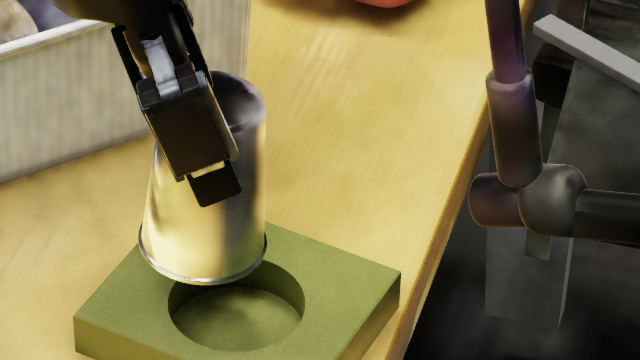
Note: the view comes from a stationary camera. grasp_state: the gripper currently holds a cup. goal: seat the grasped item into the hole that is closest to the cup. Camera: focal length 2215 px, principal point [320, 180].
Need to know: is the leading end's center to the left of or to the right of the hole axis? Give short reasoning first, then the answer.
Leading end at [202, 241], hole at [236, 302]
Gap along the axis ≈ 31.3 mm
Pushed straight in, it lands at [203, 286]
Its miss has a component of 33.1 px to the left
Scale that way ≈ 1.95 px/mm
Offset = 33.1 / 1.95 = 17.0 mm
So: left
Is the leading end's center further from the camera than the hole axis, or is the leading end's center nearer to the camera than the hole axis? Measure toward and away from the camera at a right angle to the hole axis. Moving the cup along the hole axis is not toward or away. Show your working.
Leading end at [202, 241], hole at [236, 302]
Gap along the axis ≈ 31.3 mm
Pushed straight in, it lands at [203, 286]
Its miss has a component of 16.8 px further from the camera
Scale that way ≈ 1.35 px/mm
Offset = 16.8 / 1.35 = 12.4 mm
So: further
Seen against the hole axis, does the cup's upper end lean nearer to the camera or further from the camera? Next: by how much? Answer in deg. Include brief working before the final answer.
If it were straight, the cup would be seen about 48° from end-on
It's seen about 48° from end-on
Its upper end leans 48 - 48 = 0°
So: 0°
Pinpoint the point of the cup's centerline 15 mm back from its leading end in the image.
[204, 219]
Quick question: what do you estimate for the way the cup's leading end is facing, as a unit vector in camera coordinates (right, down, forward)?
[-0.10, 0.76, 0.64]
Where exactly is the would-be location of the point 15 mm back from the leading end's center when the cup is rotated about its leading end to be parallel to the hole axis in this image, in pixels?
[202, 219]
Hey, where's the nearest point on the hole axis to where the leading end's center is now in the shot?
[236, 257]
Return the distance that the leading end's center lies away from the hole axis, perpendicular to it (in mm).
21.0
